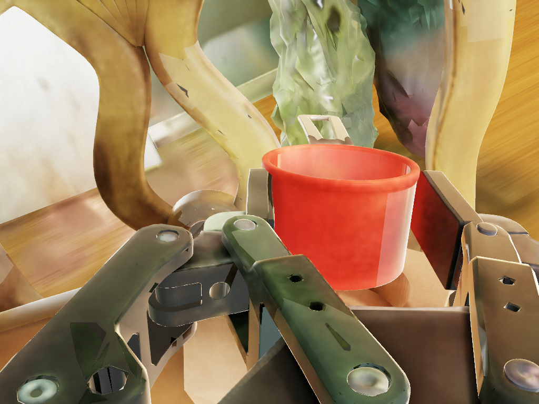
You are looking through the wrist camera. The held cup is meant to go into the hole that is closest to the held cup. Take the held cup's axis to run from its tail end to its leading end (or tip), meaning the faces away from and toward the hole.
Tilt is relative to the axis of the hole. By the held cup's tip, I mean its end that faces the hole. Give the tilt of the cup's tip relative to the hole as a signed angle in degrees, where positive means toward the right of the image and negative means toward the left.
+2°
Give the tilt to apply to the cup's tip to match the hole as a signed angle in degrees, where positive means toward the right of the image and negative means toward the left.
-2°
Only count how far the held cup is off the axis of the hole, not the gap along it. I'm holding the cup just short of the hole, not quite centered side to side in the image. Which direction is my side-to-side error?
Leftward.
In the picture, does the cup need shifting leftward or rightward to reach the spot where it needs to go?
It needs shifting rightward.
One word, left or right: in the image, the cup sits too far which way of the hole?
left
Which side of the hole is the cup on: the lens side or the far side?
the far side
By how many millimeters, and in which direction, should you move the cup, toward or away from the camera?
2 mm toward the camera
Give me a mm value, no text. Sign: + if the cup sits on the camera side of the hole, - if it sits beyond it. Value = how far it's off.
-2
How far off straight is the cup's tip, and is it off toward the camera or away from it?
5°, toward the camera
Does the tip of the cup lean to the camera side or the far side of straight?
It leans to the camera side, by 5°.
